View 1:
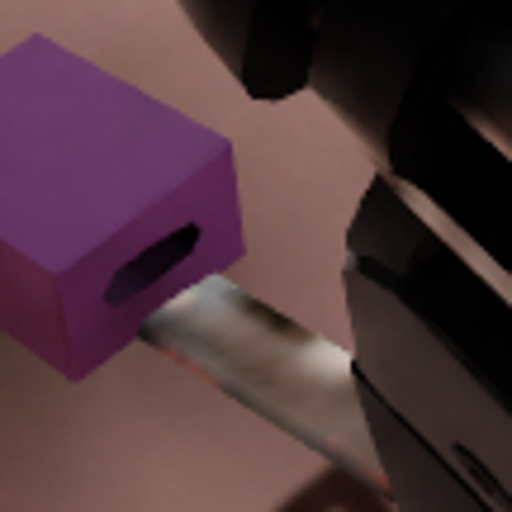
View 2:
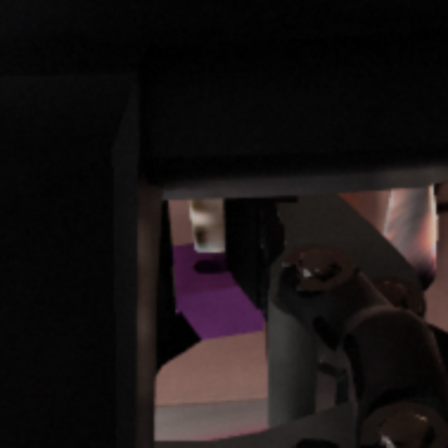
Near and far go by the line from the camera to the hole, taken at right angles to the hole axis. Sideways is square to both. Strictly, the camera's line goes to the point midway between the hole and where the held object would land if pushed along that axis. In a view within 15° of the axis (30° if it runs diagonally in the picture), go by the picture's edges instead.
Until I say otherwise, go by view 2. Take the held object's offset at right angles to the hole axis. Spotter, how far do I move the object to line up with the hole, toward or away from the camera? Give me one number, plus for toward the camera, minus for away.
+2.7 mm
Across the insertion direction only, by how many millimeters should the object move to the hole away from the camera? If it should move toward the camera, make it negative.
-2.7 mm
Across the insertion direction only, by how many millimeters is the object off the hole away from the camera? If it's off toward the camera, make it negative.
+2.7 mm
